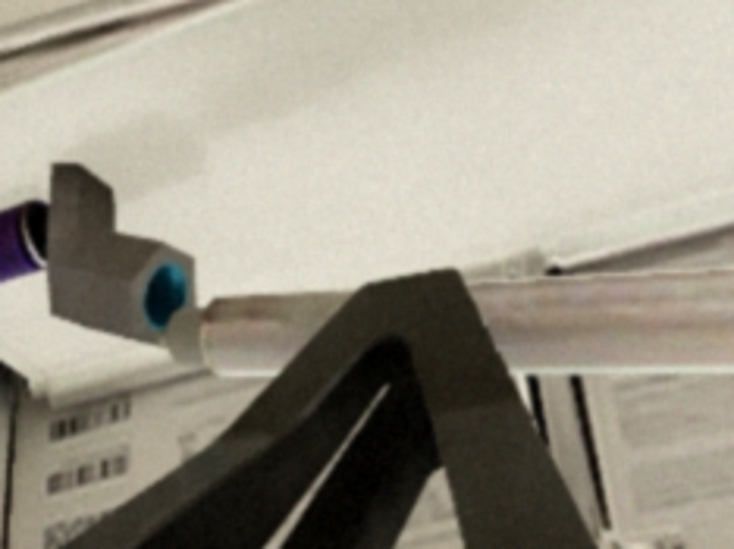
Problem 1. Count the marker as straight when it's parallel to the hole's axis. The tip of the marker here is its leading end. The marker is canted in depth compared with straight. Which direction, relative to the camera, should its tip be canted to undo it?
Toward the camera

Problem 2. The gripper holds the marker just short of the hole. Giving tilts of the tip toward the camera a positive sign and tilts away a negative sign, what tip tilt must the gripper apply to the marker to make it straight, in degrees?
+3°

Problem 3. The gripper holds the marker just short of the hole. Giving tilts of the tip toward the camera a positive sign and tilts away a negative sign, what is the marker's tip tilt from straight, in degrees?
-3°

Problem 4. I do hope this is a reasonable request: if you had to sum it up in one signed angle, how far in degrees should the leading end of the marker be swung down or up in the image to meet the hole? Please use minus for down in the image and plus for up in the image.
+12°

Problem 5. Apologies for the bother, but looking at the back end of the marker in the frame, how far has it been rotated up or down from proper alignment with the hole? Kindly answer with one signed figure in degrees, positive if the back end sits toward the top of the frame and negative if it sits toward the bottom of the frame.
+12°

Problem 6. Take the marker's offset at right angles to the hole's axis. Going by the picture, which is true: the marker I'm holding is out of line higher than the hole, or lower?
lower

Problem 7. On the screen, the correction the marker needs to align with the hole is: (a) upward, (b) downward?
(a) upward

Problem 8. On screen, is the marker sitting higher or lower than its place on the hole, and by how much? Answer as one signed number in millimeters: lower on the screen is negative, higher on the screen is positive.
-6.9 mm

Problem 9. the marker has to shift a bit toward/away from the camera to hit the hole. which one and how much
away, 2.3 mm

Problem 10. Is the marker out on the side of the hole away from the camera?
No
